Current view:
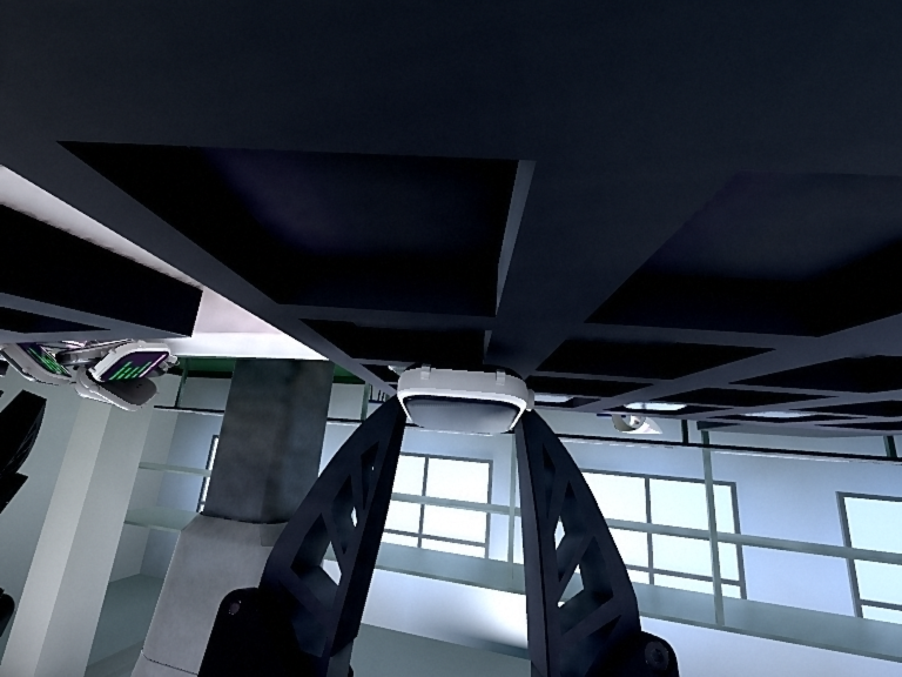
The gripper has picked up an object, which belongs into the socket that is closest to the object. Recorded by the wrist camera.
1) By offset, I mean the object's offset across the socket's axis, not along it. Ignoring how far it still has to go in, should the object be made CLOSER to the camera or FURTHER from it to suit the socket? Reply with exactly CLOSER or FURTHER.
FURTHER
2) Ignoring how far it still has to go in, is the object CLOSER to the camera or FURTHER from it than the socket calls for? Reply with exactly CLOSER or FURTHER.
CLOSER
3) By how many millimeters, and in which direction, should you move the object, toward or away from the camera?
3.8 mm away from the camera
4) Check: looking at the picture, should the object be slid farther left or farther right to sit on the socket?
Farther left
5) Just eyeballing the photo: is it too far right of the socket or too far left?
It's too far right.
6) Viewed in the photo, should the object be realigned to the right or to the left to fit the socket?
Left
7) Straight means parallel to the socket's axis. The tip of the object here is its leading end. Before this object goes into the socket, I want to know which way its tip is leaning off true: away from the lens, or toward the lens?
Away from the lens
